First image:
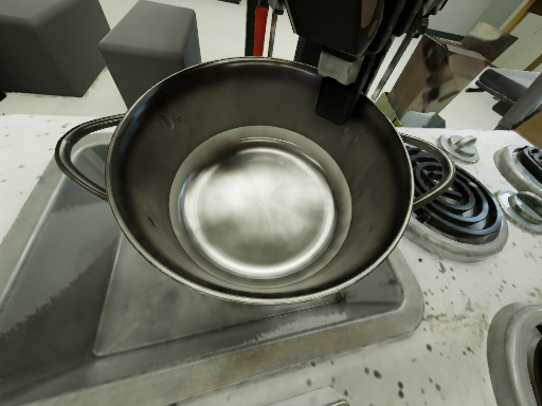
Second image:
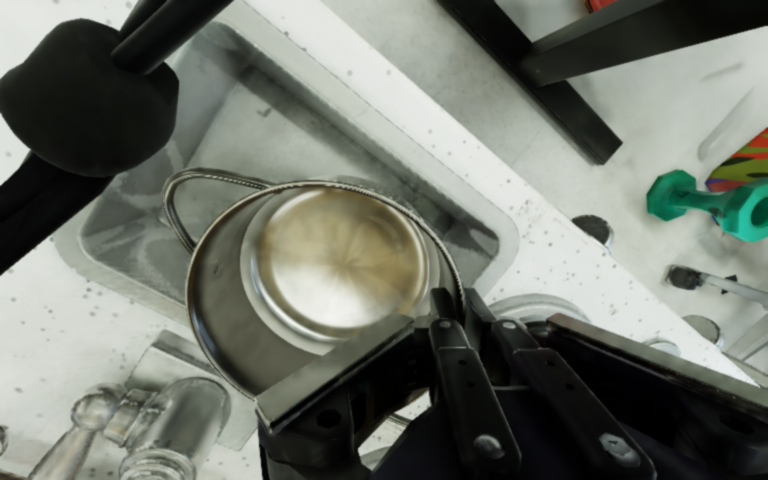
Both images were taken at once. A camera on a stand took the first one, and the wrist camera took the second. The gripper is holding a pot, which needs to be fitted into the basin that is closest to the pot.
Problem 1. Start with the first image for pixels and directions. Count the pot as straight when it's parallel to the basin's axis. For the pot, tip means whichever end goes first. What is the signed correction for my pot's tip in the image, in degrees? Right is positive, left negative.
-3.7°

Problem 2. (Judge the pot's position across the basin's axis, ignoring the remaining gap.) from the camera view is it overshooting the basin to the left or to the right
to the right

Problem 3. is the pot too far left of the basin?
no

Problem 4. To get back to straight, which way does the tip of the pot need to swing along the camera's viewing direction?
Toward the camera

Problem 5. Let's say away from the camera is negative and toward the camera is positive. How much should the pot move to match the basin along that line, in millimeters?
+9 mm
